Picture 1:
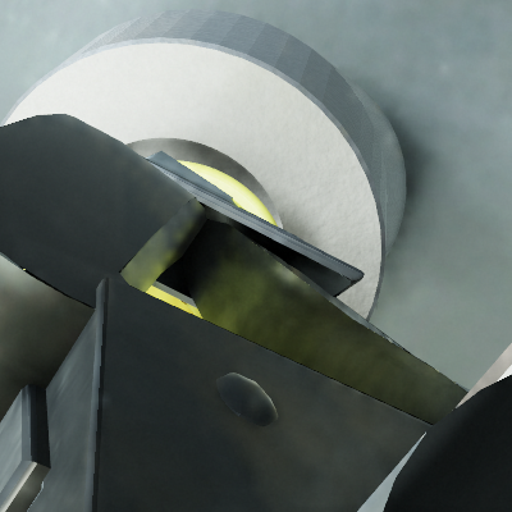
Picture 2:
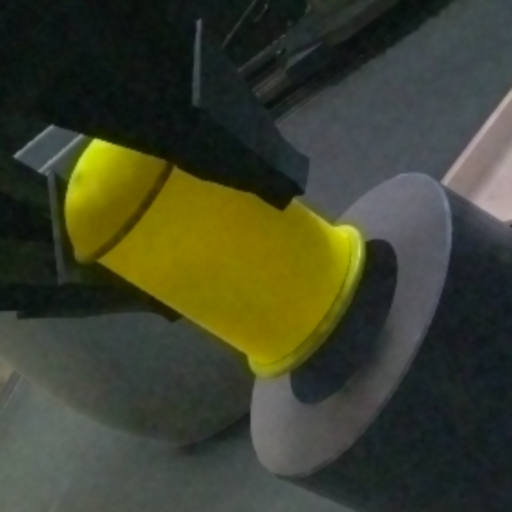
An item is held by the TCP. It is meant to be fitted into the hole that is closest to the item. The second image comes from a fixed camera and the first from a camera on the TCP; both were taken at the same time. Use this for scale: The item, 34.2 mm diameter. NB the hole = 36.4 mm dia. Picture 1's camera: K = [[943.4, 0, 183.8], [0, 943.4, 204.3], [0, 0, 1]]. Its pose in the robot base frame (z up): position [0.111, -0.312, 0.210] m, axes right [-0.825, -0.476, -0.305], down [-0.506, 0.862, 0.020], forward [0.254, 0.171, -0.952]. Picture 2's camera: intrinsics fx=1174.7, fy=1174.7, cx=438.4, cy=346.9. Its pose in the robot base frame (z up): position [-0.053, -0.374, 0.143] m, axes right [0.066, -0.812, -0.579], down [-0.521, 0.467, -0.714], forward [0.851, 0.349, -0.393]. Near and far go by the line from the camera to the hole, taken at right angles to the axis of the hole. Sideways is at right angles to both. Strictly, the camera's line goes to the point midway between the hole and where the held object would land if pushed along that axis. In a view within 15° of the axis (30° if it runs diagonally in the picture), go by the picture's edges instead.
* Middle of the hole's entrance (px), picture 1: (172, 246)
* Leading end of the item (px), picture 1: (177, 269)
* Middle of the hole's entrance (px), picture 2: (341, 320)
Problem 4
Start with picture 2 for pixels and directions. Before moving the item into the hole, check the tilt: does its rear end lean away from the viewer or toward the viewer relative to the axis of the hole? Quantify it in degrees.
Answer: 0 degrees
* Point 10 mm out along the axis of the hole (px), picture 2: (300, 298)
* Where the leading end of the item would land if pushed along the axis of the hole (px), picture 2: (346, 323)
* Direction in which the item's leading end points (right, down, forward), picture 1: [0.21, -0.28, 0.94]
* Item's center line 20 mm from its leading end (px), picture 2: (225, 247)
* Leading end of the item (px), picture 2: (308, 303)
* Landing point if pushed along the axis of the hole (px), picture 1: (189, 244)
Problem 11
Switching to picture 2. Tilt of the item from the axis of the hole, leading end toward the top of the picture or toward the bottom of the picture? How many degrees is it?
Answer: Down, 6 degrees
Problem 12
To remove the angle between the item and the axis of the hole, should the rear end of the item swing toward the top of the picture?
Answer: No
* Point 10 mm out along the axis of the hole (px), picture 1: (157, 273)
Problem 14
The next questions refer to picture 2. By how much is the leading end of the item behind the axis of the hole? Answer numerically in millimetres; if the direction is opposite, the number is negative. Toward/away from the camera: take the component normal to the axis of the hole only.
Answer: -2.9
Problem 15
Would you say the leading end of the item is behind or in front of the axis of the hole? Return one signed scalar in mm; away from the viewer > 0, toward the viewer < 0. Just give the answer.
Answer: -2.9
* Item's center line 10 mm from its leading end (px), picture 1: (162, 293)
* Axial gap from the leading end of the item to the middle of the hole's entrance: 9.2 mm
